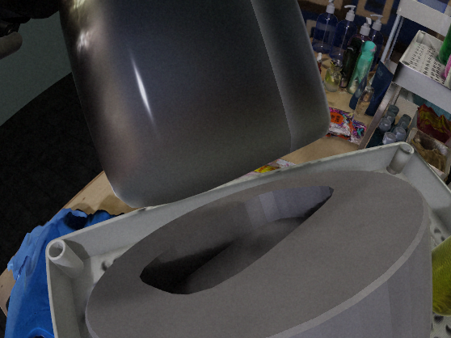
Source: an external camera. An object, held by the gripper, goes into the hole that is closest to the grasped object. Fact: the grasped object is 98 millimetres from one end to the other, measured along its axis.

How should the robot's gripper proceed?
Move the object 4.4 mm left and 4.5 mm to the far side. Then slide it straight in.
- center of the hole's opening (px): (242, 226)
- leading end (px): (237, 164)
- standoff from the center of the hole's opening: 18.2 mm
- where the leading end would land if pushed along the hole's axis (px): (258, 226)
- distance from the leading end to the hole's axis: 6.3 mm
